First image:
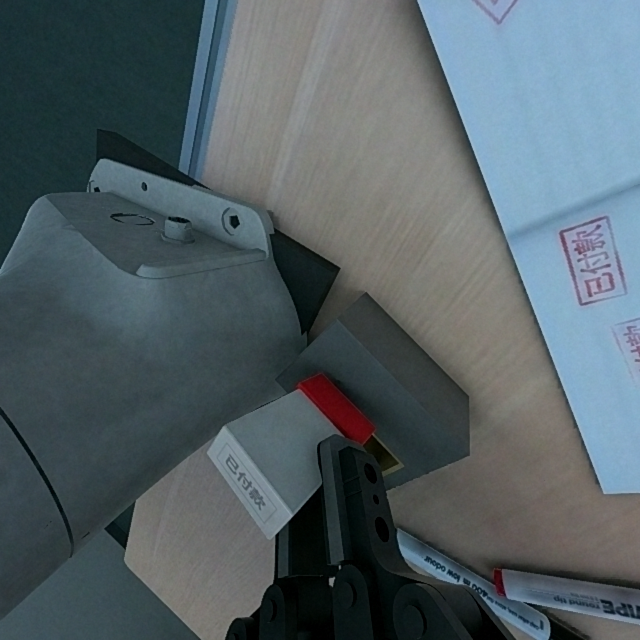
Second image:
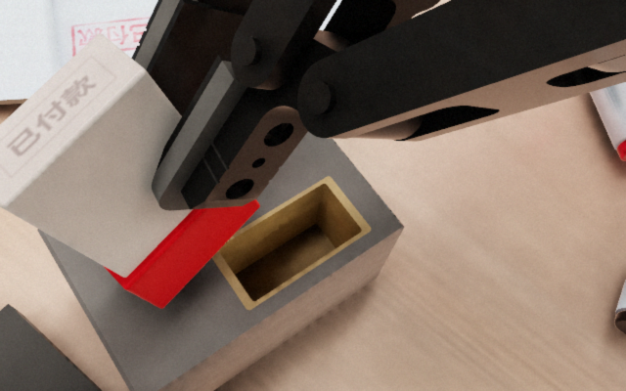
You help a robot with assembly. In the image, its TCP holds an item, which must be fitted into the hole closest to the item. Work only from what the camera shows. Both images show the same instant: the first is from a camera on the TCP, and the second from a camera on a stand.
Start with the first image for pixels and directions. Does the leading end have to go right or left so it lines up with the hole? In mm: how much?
Right, 18.3 mm

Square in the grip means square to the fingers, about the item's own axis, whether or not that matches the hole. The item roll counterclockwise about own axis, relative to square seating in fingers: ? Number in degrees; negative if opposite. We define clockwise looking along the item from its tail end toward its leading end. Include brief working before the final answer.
Across its leading end, its midline runs from [312, 384] to [365, 440]
Square in the fingers, that would run from [318, 378] to [358, 445]
So it's rolled about 16° counterclockwise
Answer: 16

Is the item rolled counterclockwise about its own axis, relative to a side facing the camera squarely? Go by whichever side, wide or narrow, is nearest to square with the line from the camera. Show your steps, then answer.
Across its leading end, its midline runs from [312, 384] to [365, 440]
Square to the camera, that would run from [316, 380] to [361, 444]
So it's rolled about 11° counterclockwise
Answer: Yes

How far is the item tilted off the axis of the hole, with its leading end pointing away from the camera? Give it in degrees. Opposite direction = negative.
12

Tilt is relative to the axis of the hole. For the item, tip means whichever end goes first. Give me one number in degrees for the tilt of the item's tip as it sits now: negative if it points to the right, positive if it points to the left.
-10°

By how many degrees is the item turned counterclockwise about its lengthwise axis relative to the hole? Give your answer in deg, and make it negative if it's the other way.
11

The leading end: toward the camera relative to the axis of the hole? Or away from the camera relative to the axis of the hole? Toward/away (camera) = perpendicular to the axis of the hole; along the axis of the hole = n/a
Toward

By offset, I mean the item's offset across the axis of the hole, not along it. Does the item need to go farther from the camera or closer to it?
Farther from the camera, by 21.0 mm.
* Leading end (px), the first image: [338, 411]
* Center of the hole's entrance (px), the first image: [361, 443]
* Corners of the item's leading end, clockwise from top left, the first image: [321, 372], [377, 428], [355, 451], [303, 396]
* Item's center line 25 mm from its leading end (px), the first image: [312, 430]
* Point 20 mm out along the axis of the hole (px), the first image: [349, 471]
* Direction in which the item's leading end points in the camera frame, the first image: [0.49, -0.07, 0.87]
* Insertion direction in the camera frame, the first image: [0.42, -0.34, 0.84]
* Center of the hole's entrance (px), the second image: [291, 239]
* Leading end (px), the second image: [191, 236]
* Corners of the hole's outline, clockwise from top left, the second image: [216, 248], [324, 182], [362, 230], [253, 302]
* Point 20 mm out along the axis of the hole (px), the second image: [294, 212]
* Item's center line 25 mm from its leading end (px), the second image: [152, 202]
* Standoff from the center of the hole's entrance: 10.3 mm
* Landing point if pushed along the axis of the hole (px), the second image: [195, 250]
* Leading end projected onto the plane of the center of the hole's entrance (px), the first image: [345, 399]
